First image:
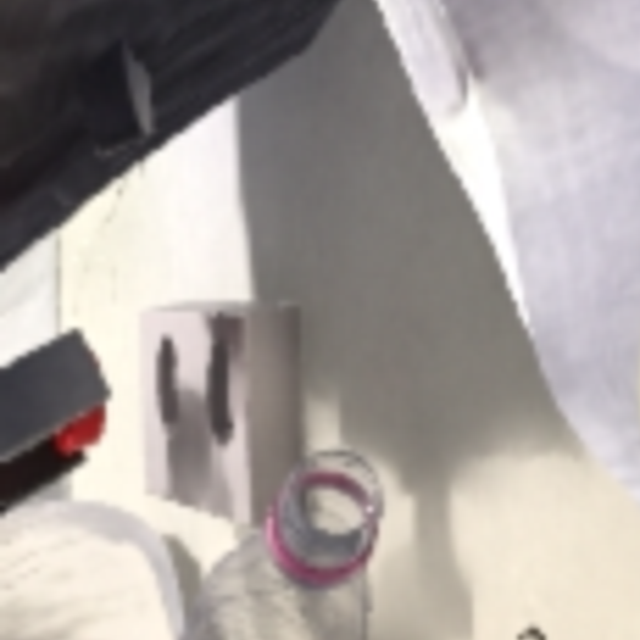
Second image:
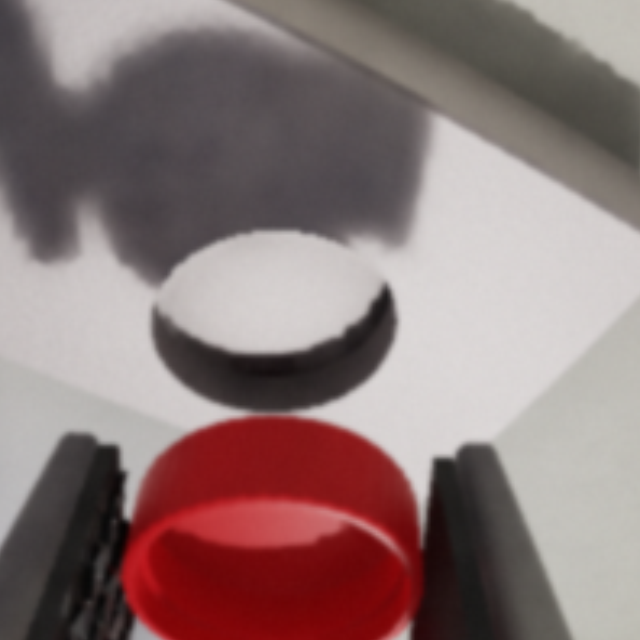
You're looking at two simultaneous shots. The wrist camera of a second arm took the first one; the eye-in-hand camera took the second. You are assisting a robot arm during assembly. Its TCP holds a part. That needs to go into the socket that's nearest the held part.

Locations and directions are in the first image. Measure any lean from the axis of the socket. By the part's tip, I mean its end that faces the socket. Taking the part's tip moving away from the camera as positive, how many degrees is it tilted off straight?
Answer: 5°
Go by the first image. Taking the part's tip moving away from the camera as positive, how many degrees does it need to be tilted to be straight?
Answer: -5°
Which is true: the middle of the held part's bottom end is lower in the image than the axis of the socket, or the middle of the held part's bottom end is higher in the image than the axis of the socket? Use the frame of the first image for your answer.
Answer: higher
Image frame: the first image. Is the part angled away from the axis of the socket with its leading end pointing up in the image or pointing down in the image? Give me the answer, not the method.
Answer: up
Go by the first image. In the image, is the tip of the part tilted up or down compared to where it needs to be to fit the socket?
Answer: up
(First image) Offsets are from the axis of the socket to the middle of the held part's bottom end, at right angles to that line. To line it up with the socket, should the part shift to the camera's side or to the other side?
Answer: the camera's side
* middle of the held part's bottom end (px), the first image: x=92, y=395
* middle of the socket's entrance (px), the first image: x=168, y=385
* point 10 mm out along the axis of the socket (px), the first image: x=140, y=391
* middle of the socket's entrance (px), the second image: x=274, y=329
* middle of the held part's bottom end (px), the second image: x=277, y=510
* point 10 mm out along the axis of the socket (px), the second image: x=275, y=387
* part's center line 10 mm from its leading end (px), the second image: x=271, y=584
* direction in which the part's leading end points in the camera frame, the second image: [0.13, -0.55, 0.83]
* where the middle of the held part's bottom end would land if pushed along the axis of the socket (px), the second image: x=274, y=341
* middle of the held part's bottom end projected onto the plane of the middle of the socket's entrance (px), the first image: x=167, y=380
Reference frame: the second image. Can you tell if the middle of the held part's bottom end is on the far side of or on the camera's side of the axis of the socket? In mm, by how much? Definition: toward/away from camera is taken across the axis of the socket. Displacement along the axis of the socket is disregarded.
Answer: far side, 2.1 mm
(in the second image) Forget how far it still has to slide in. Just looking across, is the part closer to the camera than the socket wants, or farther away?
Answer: farther away
